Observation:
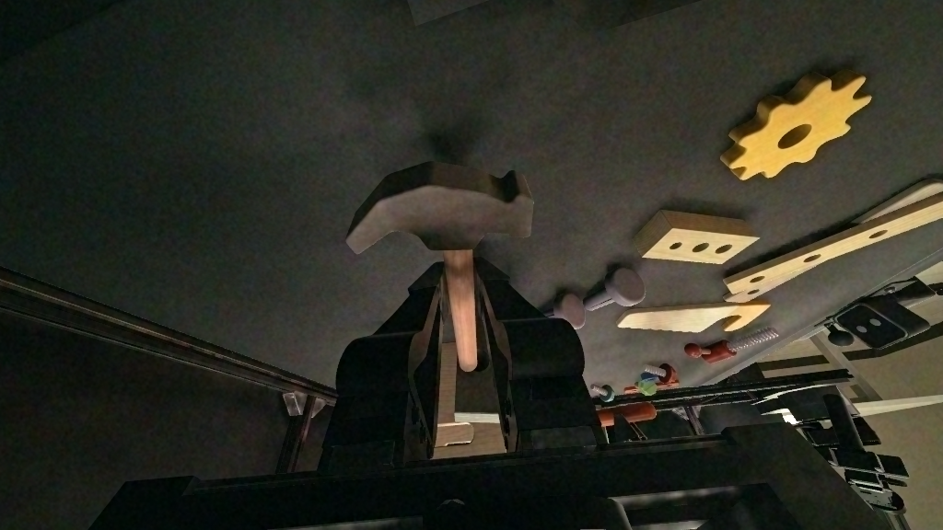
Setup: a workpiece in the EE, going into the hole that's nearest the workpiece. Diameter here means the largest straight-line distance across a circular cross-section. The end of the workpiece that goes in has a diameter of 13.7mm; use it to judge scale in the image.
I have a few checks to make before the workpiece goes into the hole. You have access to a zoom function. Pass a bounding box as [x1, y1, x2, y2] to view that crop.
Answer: [410, 320, 510, 420]
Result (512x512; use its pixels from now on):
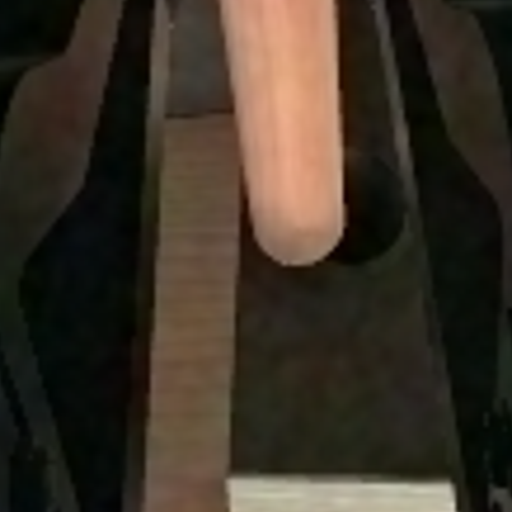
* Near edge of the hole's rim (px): [342, 263]
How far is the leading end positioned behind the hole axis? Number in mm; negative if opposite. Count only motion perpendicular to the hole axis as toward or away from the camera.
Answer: -4.8
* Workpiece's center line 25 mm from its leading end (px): [290, 143]
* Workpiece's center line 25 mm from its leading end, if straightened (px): [303, 163]
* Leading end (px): [298, 224]
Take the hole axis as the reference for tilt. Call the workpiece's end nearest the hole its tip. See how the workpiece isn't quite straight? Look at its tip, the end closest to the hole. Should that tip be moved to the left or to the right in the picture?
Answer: Left
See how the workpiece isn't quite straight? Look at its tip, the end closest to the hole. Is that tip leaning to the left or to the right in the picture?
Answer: Right
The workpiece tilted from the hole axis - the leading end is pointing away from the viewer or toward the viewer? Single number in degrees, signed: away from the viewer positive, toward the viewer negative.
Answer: -6
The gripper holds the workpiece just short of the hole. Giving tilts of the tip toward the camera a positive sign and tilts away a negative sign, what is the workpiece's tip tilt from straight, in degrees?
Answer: +6°
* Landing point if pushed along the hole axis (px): [298, 230]
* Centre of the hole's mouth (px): [349, 205]
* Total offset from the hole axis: 8.7 mm
